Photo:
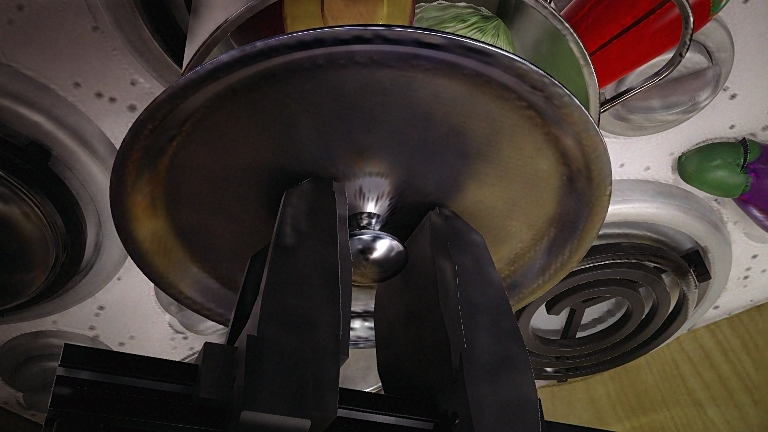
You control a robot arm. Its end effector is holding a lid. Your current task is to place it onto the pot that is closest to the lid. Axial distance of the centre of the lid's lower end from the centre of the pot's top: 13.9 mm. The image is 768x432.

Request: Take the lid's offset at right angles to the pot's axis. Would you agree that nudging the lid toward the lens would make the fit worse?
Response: Yes

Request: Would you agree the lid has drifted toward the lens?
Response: Yes

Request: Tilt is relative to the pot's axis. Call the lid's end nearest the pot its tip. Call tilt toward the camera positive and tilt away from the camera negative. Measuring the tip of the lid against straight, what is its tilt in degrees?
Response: +3.0°

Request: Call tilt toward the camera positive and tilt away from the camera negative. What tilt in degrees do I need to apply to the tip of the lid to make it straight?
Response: -3.0°

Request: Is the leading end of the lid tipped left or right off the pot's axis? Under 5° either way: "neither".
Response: neither

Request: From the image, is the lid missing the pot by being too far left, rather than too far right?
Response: Yes

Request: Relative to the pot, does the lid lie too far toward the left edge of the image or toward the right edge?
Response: It lies too far toward the left edge.

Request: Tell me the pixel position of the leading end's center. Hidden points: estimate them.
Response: (363, 206)

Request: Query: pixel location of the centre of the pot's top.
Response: (387, 158)

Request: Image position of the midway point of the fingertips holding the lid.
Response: (361, 230)

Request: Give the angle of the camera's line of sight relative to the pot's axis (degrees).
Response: 43.5°

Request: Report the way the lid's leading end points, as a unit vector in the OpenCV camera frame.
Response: [-0.05, -0.77, 0.63]

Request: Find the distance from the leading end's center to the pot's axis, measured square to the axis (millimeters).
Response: 6.4 mm
